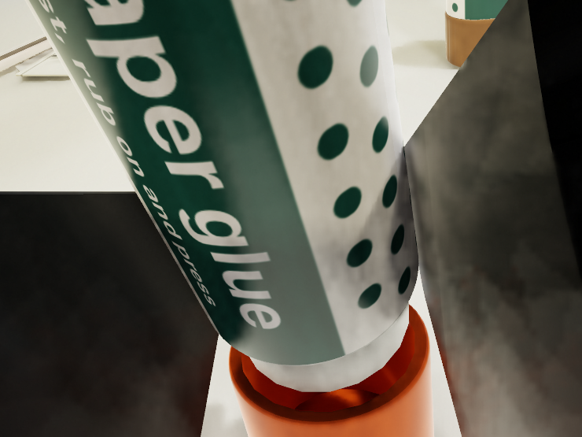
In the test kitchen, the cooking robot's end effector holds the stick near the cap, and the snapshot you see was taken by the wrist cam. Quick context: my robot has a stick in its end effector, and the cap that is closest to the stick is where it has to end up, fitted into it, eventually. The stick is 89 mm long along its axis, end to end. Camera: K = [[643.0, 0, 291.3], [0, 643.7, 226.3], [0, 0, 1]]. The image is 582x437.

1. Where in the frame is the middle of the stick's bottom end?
[323, 314]

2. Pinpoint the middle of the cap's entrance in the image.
[326, 342]

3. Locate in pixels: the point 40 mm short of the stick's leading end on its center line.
[242, 74]

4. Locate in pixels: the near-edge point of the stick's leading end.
[338, 390]

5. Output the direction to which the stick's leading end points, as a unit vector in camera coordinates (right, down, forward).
[0.22, 0.65, 0.72]

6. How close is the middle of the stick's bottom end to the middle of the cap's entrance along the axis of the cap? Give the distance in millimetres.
5.3 mm

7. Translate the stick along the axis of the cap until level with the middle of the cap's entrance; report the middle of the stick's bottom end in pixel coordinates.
[328, 342]

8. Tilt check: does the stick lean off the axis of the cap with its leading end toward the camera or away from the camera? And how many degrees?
Away, 14 deg

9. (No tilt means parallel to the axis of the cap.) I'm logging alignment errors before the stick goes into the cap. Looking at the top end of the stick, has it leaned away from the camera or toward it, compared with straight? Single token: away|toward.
toward

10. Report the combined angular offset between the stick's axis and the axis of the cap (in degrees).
15 deg
